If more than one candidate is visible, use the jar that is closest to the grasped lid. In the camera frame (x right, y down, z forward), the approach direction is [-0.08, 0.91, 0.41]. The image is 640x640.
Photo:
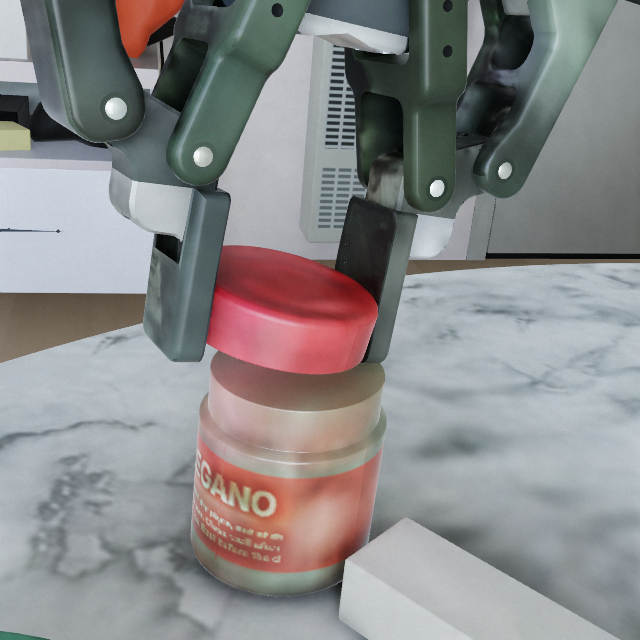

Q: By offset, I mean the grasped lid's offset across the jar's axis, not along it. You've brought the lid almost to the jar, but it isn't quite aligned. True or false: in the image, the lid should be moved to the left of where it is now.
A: False

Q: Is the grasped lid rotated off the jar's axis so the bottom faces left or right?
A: Left

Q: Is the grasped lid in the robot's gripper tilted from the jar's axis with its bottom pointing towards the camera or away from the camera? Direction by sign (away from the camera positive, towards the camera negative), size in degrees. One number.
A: -2

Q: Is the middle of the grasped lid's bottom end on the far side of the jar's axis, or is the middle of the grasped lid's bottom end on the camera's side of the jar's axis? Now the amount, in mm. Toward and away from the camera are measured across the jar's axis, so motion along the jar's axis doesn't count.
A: 1 mm to the far side

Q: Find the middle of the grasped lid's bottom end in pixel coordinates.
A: [272, 328]

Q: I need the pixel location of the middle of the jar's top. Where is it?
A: [298, 366]

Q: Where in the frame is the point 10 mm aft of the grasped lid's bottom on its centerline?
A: [283, 289]

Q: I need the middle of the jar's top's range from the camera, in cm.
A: 20.3 cm

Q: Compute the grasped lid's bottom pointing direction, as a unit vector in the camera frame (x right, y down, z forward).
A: [-0.27, 0.89, 0.37]

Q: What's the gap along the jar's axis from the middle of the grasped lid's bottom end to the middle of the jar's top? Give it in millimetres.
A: 9 mm

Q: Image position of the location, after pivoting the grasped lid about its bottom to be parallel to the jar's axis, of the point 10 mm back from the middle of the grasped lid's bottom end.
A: [274, 288]

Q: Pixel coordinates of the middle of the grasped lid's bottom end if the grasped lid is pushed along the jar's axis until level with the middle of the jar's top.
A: [270, 362]
